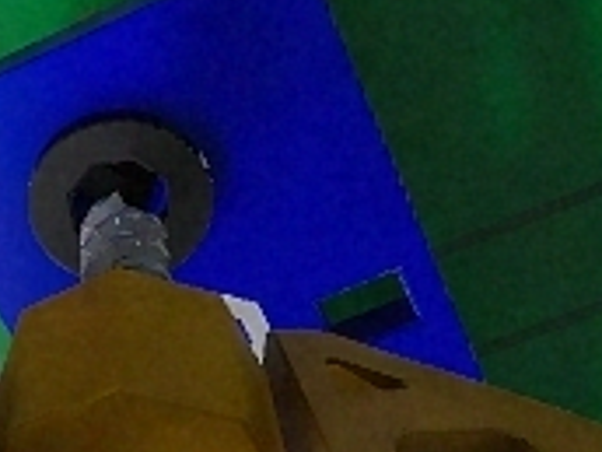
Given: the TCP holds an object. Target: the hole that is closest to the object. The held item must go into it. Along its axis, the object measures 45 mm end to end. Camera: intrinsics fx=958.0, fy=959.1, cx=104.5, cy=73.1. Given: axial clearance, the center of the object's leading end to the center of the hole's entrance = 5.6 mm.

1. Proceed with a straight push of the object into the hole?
Yes. It's lined up and straight, so guide it straight in.
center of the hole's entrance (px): (120, 206)
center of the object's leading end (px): (123, 225)
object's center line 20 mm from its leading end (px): (127, 325)
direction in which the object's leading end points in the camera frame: [0.00, -0.37, 0.93]
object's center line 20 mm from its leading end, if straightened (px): (127, 323)
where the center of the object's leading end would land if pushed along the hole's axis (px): (122, 203)
